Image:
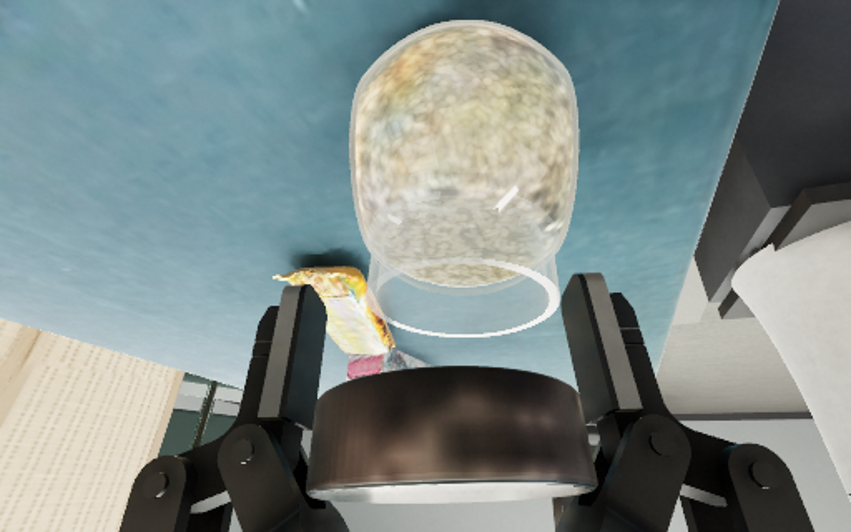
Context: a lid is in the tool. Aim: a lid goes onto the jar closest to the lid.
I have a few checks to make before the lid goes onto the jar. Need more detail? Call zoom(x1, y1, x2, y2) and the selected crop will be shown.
zoom(140, 82, 590, 532)
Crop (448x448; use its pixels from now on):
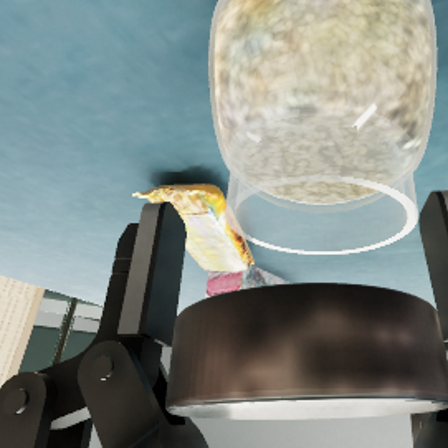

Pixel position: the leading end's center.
[305, 324]

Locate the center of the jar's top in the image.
[319, 223]

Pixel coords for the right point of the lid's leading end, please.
[432, 320]

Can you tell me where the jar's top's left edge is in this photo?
[225, 221]

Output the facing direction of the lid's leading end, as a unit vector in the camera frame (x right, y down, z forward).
[-0.02, -0.83, 0.55]

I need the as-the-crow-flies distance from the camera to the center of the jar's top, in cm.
12.7 cm

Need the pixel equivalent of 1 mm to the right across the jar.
3.1

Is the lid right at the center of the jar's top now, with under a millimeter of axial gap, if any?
no

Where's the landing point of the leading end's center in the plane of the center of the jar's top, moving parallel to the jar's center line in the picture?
[306, 210]

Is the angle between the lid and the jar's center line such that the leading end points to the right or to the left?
left

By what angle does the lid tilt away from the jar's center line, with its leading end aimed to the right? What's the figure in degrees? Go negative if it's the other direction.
-4

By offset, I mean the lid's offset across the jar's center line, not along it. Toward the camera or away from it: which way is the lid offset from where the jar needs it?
Toward

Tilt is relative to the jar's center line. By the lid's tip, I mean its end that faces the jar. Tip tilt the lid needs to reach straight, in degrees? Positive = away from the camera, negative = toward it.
-4°

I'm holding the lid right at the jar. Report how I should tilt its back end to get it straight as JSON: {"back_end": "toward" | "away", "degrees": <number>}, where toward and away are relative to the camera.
{"back_end": "away", "degrees": 4}
